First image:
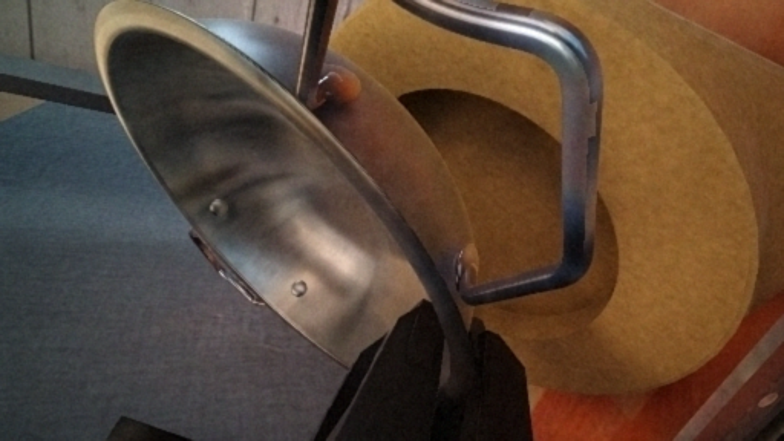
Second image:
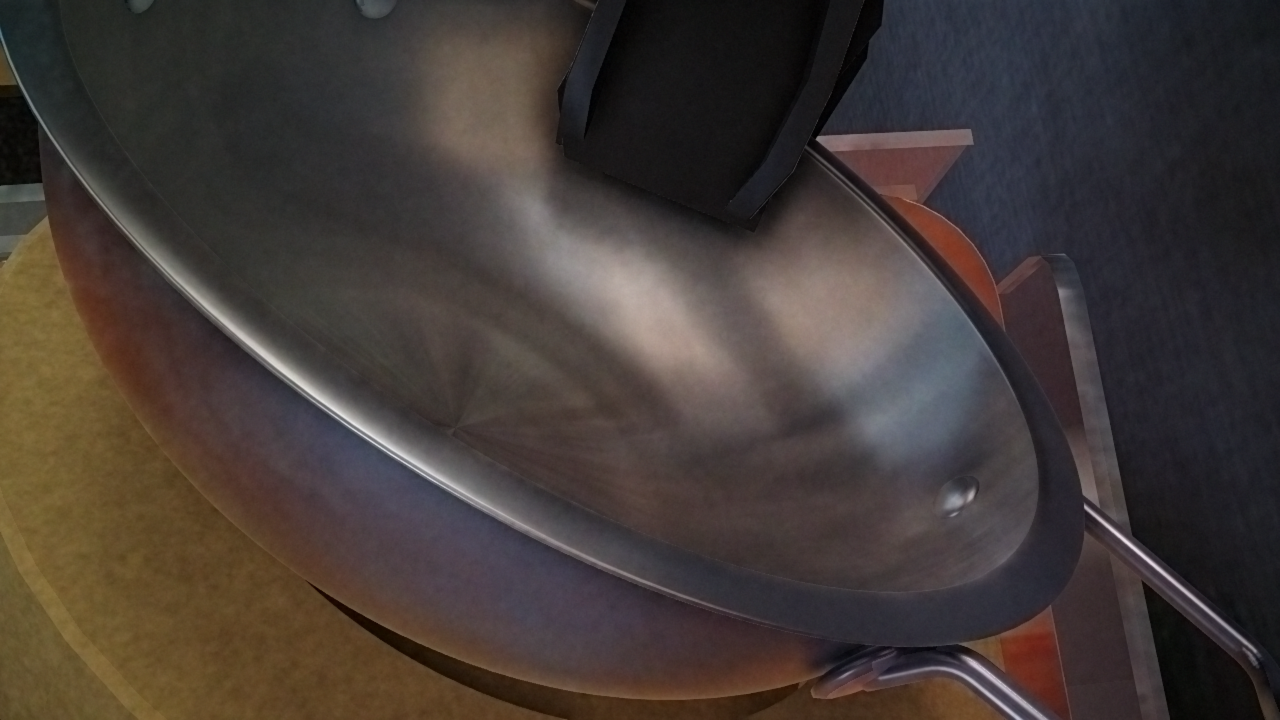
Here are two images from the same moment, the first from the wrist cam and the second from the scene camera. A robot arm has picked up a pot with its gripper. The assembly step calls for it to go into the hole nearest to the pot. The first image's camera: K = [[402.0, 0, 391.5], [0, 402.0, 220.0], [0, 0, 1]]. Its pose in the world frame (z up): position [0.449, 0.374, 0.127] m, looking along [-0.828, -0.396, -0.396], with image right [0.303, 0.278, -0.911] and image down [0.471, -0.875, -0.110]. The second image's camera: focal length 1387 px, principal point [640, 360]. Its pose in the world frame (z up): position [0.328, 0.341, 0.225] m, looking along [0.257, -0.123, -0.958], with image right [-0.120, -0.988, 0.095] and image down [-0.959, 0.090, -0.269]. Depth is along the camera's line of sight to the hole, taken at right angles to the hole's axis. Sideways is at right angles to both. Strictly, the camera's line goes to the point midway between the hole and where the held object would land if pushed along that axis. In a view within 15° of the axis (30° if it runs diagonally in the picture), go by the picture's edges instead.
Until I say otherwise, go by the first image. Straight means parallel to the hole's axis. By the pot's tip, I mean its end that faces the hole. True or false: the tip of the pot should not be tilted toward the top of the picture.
True
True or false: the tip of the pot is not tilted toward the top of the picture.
False
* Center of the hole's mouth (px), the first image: [460, 230]
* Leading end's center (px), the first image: [359, 171]
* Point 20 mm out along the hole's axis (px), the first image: [419, 273]
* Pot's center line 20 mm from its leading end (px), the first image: [302, 221]
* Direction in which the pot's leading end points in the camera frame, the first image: [0.60, -0.62, 0.50]
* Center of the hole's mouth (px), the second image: [548, 444]
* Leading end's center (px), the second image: [452, 431]
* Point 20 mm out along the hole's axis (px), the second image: [617, 315]
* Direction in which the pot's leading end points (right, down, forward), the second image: [-0.51, 0.73, 0.46]
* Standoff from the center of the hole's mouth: 16 mm
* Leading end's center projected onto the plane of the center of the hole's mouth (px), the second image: [394, 549]
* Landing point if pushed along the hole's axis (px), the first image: [399, 143]
